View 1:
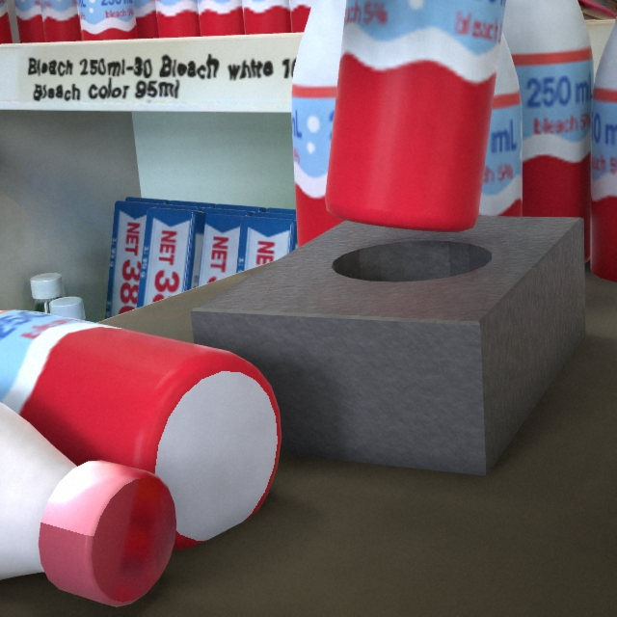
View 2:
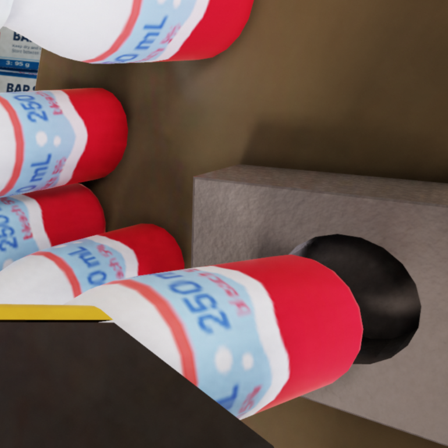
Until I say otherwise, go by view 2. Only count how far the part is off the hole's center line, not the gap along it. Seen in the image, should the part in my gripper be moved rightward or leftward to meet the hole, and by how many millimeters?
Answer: Rightward, 10 mm
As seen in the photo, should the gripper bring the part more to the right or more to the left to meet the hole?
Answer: It should bring it more to the right.
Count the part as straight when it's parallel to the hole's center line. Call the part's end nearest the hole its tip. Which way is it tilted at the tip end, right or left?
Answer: right
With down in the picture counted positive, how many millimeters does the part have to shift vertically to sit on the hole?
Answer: -7 mm
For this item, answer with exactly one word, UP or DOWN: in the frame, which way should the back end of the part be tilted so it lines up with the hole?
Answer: DOWN
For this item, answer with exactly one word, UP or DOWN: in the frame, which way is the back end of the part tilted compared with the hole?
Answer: UP
